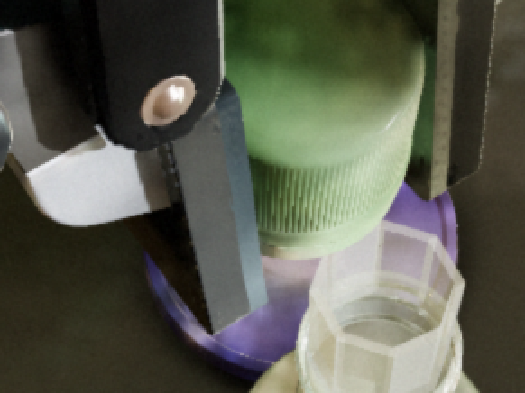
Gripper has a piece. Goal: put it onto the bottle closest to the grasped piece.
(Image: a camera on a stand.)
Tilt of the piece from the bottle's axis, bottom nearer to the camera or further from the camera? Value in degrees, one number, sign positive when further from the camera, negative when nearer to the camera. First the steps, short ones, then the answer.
If it were straight, the piece would be seen about 33° from end-on
It's seen about 29° from end-on
Its tail end leans 33 - 29 = 4° nearer to the camera, so its bottom points further from the camera
Answer: 4

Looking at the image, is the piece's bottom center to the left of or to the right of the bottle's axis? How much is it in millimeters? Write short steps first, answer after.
Bottom at (292, 161), bottle at (387, 286)
Gap along the axis ≈ 27.3 mm
Pushed straight on, it lands at (293, 273)
Its miss has a component of 94.0 px to the left
Scale that way ≈ 7.51 px/mm
Offset = 94.0 / 7.51 = 12.5 mm
Answer: 12.5 mm left

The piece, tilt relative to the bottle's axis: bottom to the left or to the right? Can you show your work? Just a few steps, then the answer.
Bottom at (292, 161)
20 mm back along its center line: (298, 64)
If it were straight, that would be at (290, 53)
The difference has a component of 8.2 px to the right
At about 9.98 px/mm, that's 8.2 / 9.98 = 0.8 mm
Its tail end leans asin(0.8 / 20) = 2° that way, so its bottom points to the left
Answer: Left

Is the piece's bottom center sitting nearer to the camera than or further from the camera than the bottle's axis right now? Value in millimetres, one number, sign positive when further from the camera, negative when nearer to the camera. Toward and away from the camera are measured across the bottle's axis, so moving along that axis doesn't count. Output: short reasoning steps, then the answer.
Bottom at (292, 161), bottle at (387, 286)
Gap along the axis ≈ 27.3 mm
Pushed straight on, it lands at (293, 273)
Its miss has a component of 8.4 px further from the camera
Scale that way ≈ 6.65 px/mm
Offset = 8.4 / 6.65 = 1.3 mm
Answer: 1.3

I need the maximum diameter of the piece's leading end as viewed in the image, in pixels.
218

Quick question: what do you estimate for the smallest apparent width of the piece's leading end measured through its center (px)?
191

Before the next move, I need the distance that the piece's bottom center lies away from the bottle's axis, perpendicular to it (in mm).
12.6
